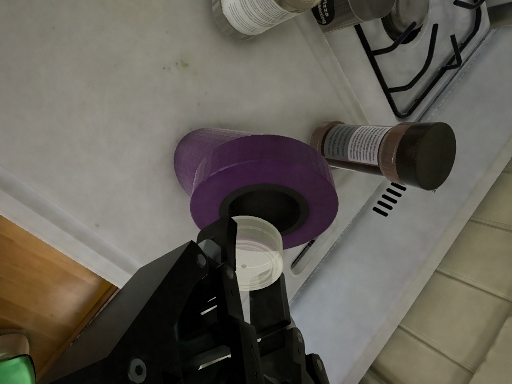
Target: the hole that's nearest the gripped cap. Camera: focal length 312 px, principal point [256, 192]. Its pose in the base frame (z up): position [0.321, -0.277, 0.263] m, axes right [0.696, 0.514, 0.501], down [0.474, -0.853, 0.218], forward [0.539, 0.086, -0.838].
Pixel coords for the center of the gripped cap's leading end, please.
[245, 243]

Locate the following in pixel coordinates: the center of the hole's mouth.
[264, 214]

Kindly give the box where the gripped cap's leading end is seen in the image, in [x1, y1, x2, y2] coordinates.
[209, 215, 282, 267]

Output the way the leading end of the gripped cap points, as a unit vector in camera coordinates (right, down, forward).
[0.03, -0.59, 0.81]

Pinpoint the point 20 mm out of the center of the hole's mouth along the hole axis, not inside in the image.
[264, 240]

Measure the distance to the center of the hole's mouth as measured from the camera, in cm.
20.3 cm

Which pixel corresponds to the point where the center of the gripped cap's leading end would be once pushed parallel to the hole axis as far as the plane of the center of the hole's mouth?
[246, 213]

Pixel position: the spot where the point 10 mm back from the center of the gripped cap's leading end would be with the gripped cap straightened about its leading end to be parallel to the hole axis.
[245, 258]

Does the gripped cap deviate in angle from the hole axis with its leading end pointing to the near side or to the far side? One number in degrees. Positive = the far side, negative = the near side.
12

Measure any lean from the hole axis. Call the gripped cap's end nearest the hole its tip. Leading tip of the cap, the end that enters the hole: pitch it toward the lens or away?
Toward the lens

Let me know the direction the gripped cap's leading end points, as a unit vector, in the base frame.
[0.18, 0.59, -0.79]

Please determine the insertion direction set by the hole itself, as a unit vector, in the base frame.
[0.00, 0.69, -0.72]

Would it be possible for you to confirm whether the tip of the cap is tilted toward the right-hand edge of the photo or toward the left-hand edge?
It is tilted toward the right-hand edge.

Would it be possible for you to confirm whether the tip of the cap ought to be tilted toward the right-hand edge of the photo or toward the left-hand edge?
It ought to be tilted toward the left-hand edge.

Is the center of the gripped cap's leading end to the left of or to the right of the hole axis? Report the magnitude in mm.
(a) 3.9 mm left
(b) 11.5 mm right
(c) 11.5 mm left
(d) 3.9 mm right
c

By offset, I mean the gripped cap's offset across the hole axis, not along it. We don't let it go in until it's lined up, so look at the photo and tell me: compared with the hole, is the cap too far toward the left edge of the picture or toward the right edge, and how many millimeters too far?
Toward the left edge, 11.5 mm

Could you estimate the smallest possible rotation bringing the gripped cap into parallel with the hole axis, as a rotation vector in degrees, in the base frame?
[7, 8, 7]
